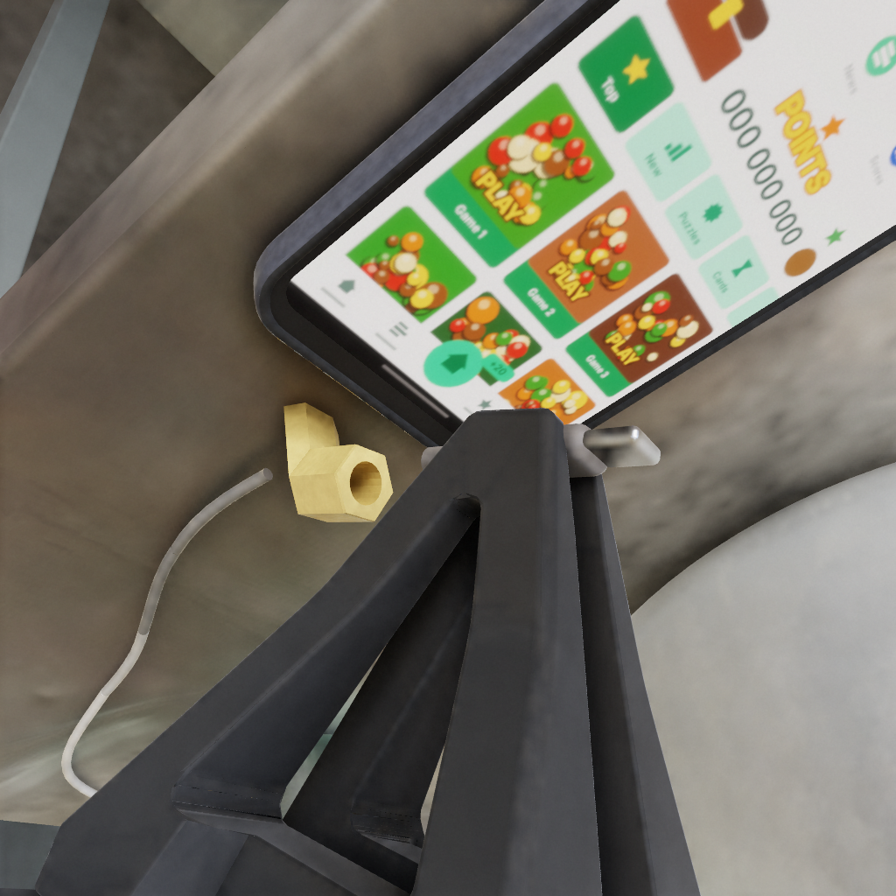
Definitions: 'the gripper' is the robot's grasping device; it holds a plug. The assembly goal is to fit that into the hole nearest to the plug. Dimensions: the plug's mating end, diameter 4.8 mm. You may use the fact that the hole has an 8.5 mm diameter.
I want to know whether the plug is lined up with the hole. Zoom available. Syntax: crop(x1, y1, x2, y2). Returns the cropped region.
crop(240, 350, 490, 600)
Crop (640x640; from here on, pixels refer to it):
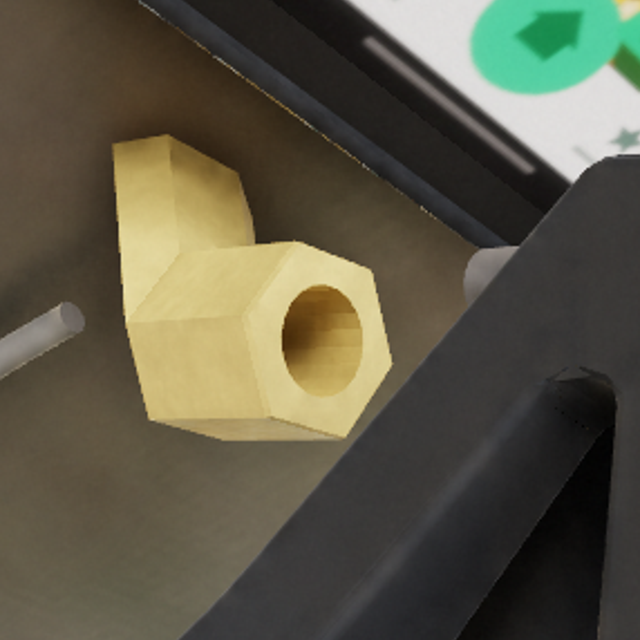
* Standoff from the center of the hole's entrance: 26 mm
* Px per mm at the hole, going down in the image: 13.3
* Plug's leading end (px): (489, 286)
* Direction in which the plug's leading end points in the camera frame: [-0.77, 0.07, 0.63]
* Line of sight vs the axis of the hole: 43.9 degrees
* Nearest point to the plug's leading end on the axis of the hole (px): (593, 326)
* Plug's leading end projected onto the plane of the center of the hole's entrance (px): (215, 306)
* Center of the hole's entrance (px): (323, 340)
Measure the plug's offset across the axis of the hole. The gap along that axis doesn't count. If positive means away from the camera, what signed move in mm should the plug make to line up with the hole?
+10 mm
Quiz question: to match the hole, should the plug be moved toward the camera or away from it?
Away from it
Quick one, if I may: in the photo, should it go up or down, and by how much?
Down, 3 mm
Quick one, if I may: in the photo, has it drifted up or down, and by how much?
Up, 3 mm
